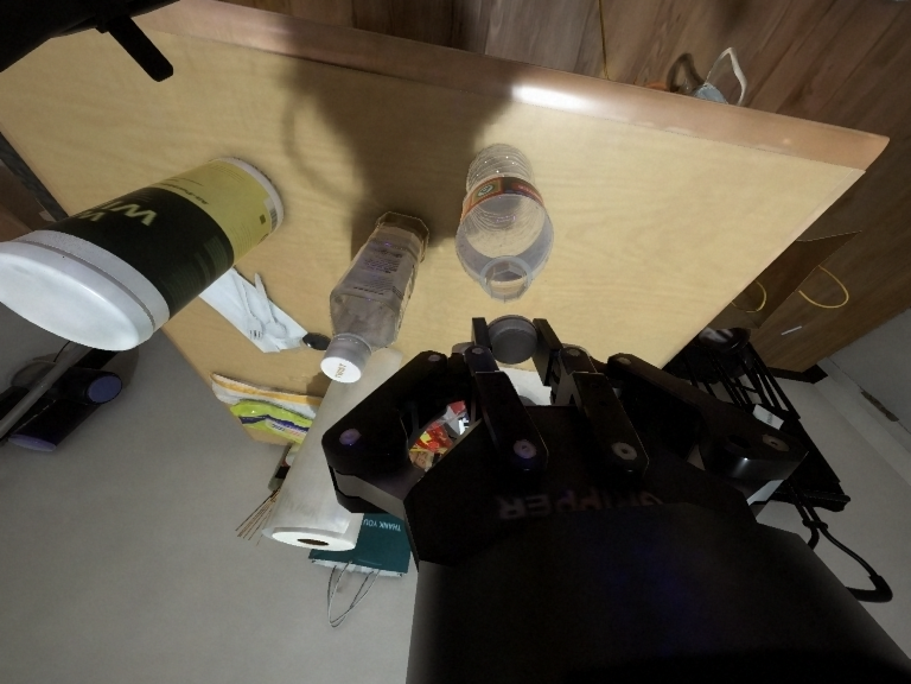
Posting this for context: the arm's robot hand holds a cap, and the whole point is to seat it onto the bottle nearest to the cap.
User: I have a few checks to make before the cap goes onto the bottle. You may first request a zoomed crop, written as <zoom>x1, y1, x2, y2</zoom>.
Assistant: <zoom>450, 240, 590, 380</zoom>
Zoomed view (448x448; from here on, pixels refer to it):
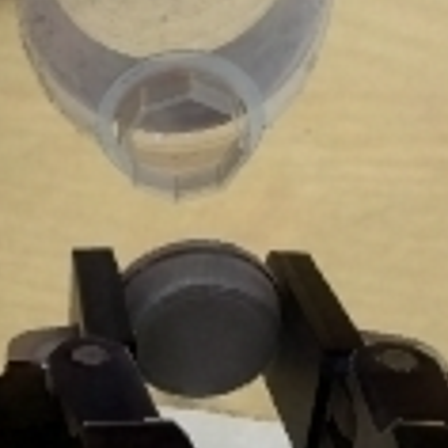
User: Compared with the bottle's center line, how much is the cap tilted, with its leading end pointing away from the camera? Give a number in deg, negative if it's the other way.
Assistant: 9
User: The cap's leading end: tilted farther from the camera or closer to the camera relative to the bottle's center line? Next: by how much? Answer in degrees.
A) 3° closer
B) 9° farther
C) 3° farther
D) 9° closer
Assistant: B
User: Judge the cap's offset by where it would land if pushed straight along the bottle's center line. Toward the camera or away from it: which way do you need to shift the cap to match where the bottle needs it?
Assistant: Toward
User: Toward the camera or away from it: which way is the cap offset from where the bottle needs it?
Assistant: Away
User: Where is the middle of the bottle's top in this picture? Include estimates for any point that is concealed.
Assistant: (184, 151)
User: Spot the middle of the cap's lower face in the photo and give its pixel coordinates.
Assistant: (191, 306)
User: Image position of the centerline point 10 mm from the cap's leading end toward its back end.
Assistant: (199, 340)
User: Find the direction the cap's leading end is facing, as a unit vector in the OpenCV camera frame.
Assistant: [0.02, -0.58, 0.81]
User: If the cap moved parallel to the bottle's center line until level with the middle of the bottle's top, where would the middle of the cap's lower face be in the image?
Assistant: (185, 219)
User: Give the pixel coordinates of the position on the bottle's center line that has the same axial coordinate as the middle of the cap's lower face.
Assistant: (189, 236)
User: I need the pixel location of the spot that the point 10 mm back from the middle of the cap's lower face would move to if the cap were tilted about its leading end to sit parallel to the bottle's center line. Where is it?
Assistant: (193, 347)
